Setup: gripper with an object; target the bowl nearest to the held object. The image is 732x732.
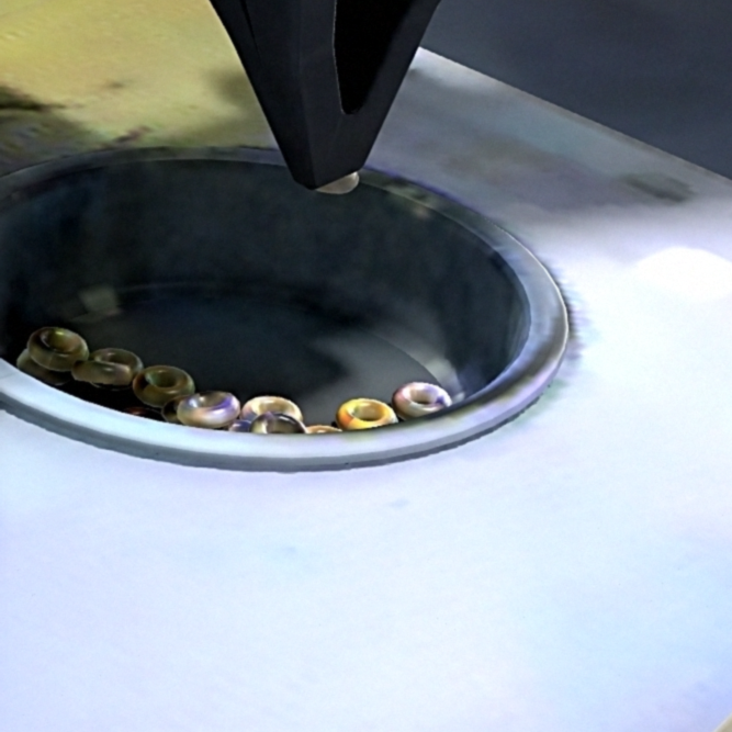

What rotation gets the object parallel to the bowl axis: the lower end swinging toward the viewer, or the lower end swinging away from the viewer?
Away

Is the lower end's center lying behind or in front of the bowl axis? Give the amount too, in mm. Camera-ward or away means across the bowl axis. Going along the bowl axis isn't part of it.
13 mm behind

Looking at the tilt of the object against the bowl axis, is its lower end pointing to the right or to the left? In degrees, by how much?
4.8 deg left

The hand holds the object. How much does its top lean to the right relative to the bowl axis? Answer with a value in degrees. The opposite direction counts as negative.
4.8

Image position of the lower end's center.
[325, 183]

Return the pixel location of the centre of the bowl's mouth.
[241, 283]

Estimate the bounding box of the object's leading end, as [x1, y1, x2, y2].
[295, 172, 355, 195]

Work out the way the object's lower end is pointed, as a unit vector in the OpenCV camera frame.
[-0.20, 0.91, 0.36]

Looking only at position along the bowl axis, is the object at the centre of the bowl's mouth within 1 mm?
No

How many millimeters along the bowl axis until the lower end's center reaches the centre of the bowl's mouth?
15 mm

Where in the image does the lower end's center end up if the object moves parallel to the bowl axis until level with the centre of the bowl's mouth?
[317, 258]
